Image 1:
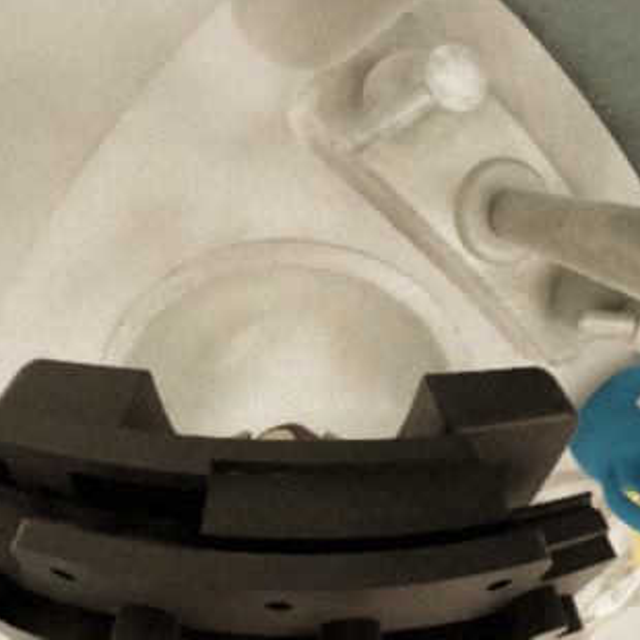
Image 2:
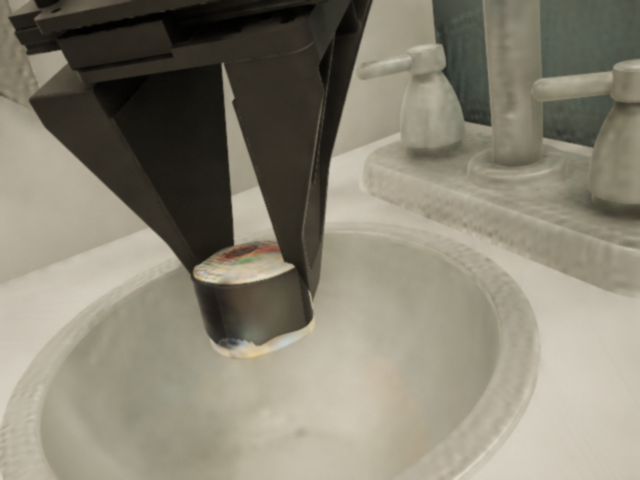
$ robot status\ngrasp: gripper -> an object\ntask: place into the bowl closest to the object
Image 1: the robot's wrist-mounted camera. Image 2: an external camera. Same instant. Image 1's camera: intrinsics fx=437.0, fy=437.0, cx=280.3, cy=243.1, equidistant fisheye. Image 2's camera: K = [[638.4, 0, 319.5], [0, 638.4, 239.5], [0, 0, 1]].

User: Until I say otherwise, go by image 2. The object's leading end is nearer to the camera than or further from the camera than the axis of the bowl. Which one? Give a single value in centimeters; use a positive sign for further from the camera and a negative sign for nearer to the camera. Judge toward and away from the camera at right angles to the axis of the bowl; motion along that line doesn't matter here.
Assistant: -0.7
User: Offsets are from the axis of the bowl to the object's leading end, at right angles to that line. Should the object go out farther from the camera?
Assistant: Yes
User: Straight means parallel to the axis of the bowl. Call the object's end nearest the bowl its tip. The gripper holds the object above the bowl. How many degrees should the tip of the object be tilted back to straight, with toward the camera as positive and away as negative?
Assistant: -8.0°
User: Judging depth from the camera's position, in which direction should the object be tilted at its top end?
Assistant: Toward the camera's position
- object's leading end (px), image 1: [290, 457]
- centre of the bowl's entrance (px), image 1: [286, 437]
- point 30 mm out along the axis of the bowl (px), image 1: [286, 485]
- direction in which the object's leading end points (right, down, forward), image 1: [0.02, -0.03, 1.00]
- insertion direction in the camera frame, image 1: [0.00, -0.18, 0.98]
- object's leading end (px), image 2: [261, 334]
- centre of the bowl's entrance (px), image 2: [267, 333]
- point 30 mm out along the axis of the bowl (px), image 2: [245, 249]
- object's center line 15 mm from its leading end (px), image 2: [252, 288]
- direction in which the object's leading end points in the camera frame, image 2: [0.14, 0.94, 0.30]
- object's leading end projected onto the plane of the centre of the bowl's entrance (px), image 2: [265, 347]
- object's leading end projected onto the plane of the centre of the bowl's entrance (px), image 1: [290, 450]
